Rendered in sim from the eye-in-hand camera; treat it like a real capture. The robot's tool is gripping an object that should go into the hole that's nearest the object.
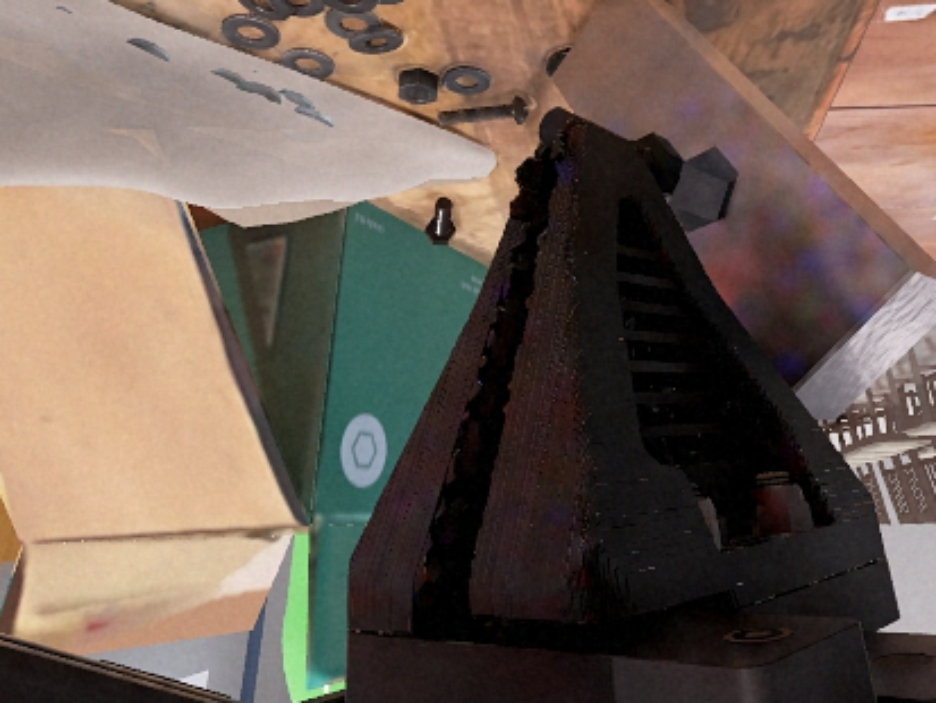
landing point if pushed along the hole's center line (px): [707, 193]
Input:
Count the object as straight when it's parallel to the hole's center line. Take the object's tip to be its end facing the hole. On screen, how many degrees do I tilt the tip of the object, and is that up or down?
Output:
2.0°, up
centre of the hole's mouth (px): [701, 189]
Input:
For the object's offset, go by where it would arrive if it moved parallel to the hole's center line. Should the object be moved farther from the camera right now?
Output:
Yes
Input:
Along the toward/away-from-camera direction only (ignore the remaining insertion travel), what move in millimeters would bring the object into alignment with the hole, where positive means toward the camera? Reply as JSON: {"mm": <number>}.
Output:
{"mm": -2.0}
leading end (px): [658, 174]
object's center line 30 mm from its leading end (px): [550, 125]
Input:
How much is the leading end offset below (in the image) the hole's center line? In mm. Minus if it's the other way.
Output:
+0.5
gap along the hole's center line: 16.1 mm
